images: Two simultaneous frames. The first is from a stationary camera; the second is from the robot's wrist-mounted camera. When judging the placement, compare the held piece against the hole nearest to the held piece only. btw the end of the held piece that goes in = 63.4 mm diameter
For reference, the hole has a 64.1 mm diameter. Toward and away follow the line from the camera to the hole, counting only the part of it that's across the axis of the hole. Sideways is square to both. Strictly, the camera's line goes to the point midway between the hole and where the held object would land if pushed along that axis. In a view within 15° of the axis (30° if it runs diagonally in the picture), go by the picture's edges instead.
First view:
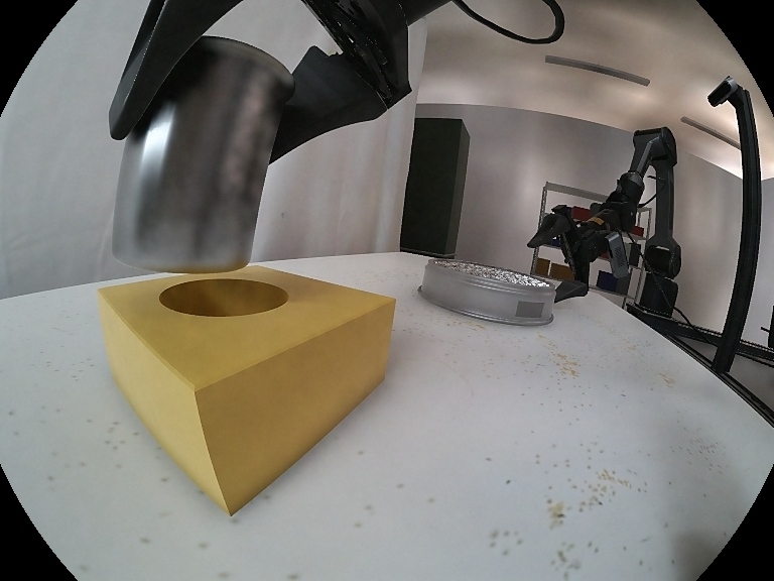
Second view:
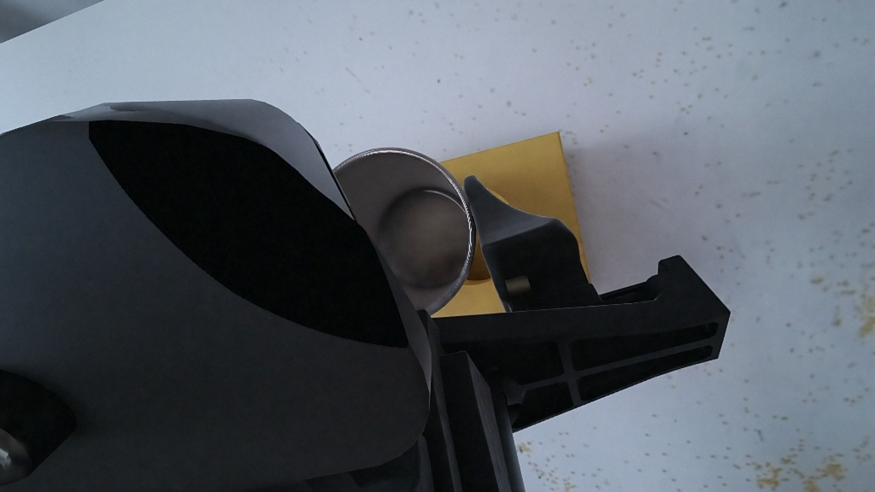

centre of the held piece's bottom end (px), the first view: [180, 260]
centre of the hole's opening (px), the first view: [223, 293]
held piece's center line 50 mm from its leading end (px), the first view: [199, 141]
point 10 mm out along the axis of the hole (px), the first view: [224, 272]
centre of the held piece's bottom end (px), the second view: [427, 237]
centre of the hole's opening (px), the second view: [468, 235]
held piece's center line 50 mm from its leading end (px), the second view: [405, 237]
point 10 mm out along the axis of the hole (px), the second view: [465, 234]
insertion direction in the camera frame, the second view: [0.24, 0.00, 0.97]
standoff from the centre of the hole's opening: 18 mm
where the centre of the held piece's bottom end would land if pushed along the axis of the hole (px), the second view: [434, 238]
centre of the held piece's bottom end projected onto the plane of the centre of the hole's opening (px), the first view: [181, 300]

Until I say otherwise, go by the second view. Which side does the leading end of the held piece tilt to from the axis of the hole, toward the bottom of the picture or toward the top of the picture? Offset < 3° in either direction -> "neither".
neither

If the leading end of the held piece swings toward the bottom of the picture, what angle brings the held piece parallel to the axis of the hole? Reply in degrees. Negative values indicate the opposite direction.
1

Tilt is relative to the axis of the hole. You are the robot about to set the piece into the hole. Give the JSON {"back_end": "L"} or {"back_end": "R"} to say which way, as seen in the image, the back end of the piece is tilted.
{"back_end": "R"}

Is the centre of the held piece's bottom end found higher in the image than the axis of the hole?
no
